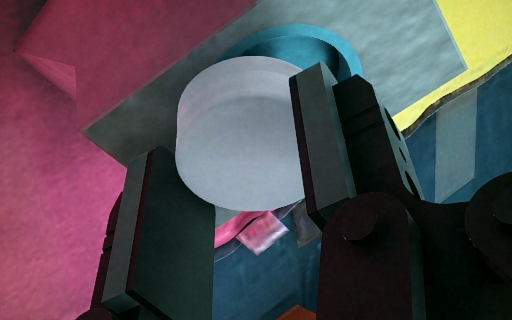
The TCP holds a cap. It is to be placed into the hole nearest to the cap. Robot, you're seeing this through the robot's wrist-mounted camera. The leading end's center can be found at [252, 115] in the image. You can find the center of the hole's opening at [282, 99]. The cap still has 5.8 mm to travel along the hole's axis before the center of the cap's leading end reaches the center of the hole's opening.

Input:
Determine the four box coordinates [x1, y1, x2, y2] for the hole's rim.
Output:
[210, 35, 352, 154]
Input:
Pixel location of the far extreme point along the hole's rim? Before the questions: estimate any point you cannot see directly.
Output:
[300, 147]
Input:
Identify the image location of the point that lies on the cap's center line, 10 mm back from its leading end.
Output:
[253, 147]
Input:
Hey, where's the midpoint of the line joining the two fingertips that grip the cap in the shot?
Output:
[248, 161]
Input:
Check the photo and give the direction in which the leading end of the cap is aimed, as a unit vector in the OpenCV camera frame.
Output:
[-0.04, -0.73, 0.69]
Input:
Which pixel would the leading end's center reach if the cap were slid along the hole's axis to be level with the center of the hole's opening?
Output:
[246, 99]
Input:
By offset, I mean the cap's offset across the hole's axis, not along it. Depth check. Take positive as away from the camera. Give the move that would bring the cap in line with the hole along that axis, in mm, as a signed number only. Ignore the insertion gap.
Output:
+4.1
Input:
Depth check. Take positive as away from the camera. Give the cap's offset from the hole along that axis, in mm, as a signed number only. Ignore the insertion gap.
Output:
-4.1
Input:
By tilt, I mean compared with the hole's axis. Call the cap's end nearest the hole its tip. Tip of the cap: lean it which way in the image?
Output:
Left
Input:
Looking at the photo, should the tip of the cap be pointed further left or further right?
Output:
It should be pointed further left.
